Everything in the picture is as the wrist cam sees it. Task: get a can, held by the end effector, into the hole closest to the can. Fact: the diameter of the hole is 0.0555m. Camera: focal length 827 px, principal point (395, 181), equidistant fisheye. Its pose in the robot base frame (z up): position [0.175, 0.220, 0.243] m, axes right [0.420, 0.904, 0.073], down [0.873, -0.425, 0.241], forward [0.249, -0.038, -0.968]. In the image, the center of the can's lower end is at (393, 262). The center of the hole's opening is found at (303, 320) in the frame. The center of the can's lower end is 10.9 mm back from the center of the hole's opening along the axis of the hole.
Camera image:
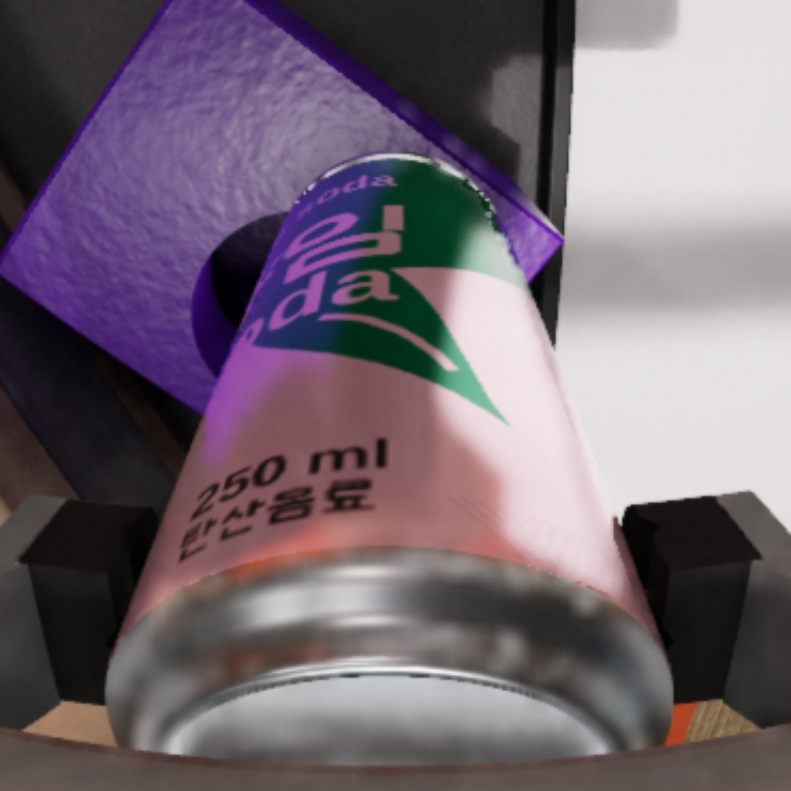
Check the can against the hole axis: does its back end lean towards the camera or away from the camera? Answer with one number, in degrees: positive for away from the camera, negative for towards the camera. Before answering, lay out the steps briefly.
If it were straight, the can would be seen about 20° from end-on
It's seen about 21° from end-on
Its back end leans 21 - 20 = 1° away from the camera, so its leading end points towards the camera
So: +1
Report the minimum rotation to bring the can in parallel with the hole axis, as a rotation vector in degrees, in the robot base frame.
[-4, 1, 0]
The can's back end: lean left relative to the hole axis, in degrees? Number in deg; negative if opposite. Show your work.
Leading end at (393, 262)
50 mm back along its center line: (392, 367)
If it were straight, that would be at (414, 362)
The difference has a component of 21.9 px left
At about 5.95 px/mm, that's 21.9 / 5.95 = 3.7 mm
Its back end leans asin(3.7 / 50) = 4° that way, so its leading end points right
So: +4
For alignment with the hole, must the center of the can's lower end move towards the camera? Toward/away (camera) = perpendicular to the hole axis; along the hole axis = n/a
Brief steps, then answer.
Leading end at (393, 262), hole at (303, 320)
Gap along the axis ≈ 10.9 mm
Pushed straight in, it lands at (389, 247)
Its miss has a component of 69.3 px towards the camera
Scale that way ≈ 3.89 px/mm
Offset = 69.3 / 3.89 = 17.8 mm
So: no
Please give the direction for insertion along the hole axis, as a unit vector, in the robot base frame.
[0.00, 0.00, -1.00]
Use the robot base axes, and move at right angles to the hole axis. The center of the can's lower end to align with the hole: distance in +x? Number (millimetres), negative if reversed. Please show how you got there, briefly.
Move right ≈ -21.4 mm, along [0.40, 0.92, 0.00]
Move away from the camera ≈ 17.8 mm, along [0.92, -0.40, 0.00]
x: -21.4 × 0.4 + 17.8 × 0.92 = 7.8 mm
So: +7.8
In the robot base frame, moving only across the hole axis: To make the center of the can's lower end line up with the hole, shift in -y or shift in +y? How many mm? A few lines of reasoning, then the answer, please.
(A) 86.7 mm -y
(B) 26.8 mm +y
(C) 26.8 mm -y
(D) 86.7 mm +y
Move right ≈ -21.4 mm, along [0.40, 0.92, 0.00]
Move away from the camera ≈ 17.8 mm, along [0.92, -0.40, 0.00]
y: -21.4 × 0.92 + 17.8 × -0.4 = -26.8 mm
So: C
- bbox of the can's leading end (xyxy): [278, 150, 507, 364]
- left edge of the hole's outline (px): (191, 323)
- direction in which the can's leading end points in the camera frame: [0.00, -0.26, 0.97]
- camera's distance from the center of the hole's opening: 20.2 cm
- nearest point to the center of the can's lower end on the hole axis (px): (302, 339)
